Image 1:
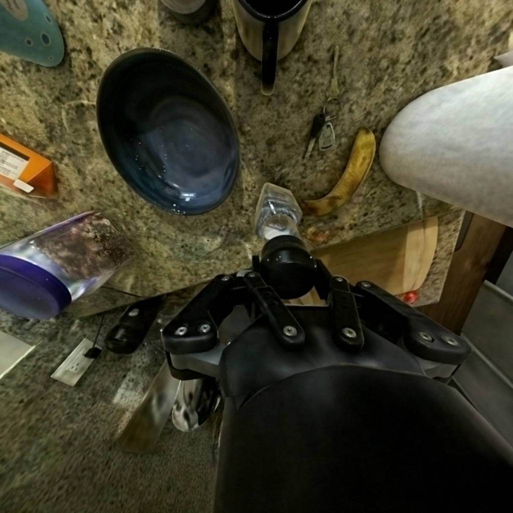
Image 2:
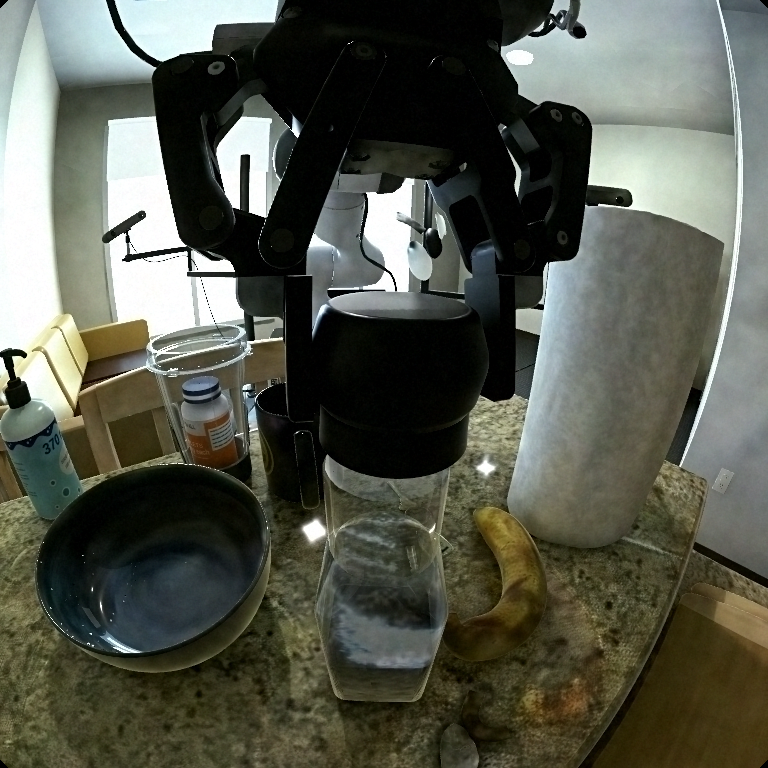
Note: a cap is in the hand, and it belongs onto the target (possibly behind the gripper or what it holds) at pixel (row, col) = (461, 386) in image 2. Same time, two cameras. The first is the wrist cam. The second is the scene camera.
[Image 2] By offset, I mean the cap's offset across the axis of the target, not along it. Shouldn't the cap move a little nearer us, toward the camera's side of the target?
No
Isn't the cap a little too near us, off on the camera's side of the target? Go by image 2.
Yes
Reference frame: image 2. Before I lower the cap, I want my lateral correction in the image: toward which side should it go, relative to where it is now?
The left.
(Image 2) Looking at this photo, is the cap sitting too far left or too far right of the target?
It's sitting too far right.
